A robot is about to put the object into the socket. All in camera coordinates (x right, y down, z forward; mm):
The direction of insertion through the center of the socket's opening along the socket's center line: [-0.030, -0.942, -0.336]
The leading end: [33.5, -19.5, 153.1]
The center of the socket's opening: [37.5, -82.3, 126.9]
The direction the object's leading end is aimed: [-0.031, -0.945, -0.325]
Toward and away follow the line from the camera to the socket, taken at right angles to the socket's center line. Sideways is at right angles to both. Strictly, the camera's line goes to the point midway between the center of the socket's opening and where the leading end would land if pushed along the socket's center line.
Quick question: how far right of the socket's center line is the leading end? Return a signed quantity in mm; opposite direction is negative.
-6.7
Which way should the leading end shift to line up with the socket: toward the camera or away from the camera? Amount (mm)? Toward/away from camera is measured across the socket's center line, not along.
2.0 mm toward
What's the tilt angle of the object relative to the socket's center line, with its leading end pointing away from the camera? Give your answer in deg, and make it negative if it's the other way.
1
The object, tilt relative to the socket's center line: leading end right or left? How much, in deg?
0°
